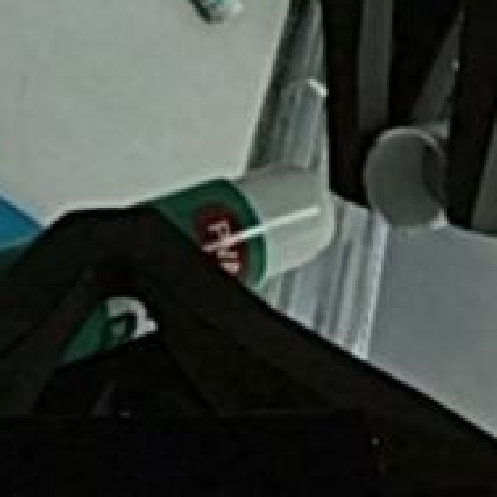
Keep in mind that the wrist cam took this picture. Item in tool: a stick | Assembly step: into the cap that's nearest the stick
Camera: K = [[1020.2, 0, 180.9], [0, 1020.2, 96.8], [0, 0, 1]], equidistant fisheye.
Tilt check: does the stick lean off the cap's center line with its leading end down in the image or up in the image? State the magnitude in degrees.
Up, 7 degrees

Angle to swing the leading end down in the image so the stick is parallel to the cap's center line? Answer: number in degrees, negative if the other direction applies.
+7

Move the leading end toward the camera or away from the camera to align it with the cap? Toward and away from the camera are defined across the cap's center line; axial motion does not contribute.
Toward

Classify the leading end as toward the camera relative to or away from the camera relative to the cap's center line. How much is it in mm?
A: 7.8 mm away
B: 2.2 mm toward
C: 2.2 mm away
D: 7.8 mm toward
A

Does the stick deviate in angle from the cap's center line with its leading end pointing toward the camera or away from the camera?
Toward

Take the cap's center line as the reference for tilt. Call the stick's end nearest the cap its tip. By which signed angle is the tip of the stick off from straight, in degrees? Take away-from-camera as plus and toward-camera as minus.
-14°
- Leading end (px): (306,207)
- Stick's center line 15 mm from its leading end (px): (235,233)
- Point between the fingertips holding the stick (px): (117,276)
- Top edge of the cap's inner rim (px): (396,132)
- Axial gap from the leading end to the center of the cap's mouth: 20.1 mm
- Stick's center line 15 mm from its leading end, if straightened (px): (247,220)
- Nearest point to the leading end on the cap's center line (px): (340,195)
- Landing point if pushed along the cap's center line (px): (373,191)
